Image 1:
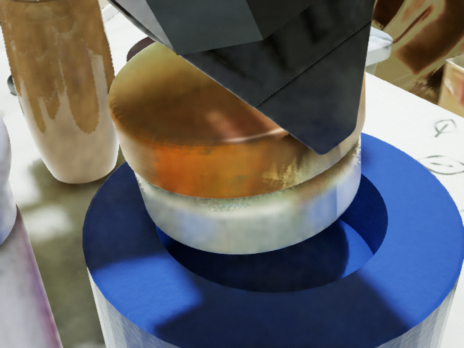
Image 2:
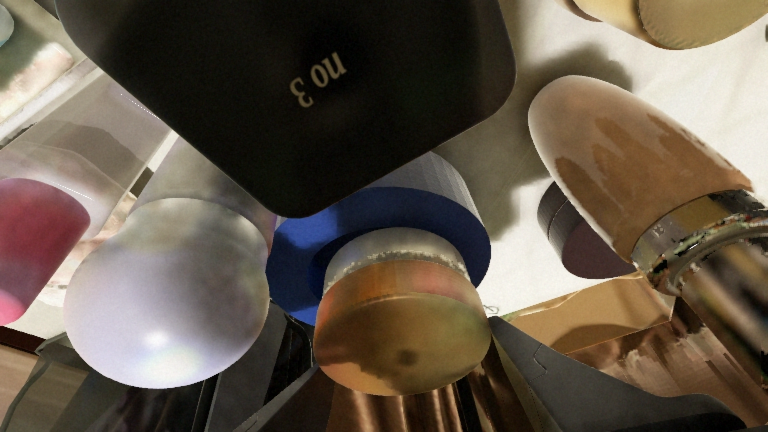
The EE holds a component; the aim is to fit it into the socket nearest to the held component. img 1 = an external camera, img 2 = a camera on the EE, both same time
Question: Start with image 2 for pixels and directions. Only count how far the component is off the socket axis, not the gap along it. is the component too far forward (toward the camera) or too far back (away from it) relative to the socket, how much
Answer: too far forward, 4.2 mm
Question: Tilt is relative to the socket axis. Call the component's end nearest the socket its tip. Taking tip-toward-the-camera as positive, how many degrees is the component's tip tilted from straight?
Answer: -7 degrees
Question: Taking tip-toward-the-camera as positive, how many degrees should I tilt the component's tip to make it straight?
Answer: 7 degrees
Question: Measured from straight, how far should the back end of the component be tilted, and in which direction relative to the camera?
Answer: 7°, away from the camera
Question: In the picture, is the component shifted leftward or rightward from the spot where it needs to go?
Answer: It's shifted rightward.
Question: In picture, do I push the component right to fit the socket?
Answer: No
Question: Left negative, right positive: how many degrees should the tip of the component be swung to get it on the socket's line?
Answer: -2°
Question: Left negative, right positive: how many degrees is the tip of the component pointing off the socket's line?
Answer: 2°
